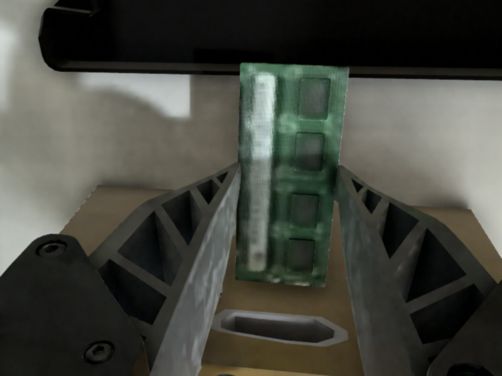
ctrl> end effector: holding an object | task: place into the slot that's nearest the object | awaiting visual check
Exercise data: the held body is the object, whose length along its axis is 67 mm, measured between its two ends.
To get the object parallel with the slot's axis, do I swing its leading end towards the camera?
no
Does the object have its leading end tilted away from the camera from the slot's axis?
no
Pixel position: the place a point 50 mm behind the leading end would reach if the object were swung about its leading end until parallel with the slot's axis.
(290, 137)
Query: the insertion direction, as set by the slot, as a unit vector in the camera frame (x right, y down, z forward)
[-0.02, 0.87, 0.50]
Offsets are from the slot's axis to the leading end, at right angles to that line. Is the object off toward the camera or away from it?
away
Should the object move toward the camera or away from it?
toward
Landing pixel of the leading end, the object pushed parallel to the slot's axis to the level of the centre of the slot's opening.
(278, 298)
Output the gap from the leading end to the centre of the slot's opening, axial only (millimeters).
6 mm
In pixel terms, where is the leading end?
(279, 283)
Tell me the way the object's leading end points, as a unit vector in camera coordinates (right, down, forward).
[-0.03, 0.93, 0.36]
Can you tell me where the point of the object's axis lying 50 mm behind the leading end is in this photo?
(290, 127)
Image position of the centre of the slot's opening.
(277, 327)
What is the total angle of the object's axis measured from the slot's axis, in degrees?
9°
